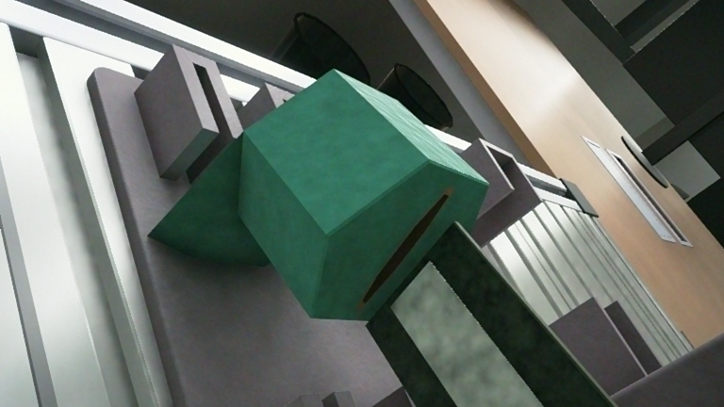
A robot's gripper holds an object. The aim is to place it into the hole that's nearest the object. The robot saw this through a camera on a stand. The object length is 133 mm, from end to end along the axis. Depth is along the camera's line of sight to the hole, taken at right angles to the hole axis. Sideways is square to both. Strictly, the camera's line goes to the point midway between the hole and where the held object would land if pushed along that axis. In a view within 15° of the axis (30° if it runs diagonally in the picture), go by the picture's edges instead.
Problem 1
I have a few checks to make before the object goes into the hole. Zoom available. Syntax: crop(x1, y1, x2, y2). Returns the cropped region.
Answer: crop(240, 97, 550, 407)
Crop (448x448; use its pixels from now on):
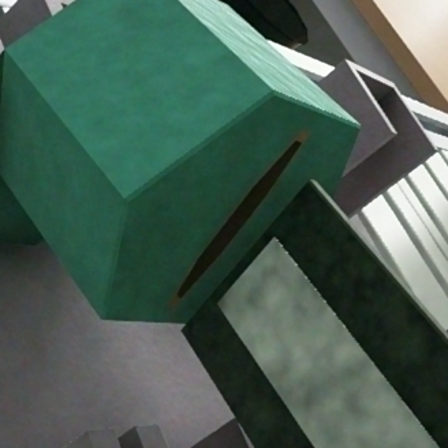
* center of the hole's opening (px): (235, 222)
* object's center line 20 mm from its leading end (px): (321, 360)
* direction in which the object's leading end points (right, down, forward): [-0.46, -0.62, 0.63]
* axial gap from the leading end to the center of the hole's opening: 6.6 mm
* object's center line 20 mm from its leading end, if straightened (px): (331, 356)
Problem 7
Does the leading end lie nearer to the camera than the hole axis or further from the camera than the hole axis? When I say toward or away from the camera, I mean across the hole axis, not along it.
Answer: nearer
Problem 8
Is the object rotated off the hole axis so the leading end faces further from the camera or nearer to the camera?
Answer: further
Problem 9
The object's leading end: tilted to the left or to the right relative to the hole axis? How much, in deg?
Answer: 4 degrees right
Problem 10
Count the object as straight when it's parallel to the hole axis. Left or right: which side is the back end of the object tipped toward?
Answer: Left
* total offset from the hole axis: 2.9 mm
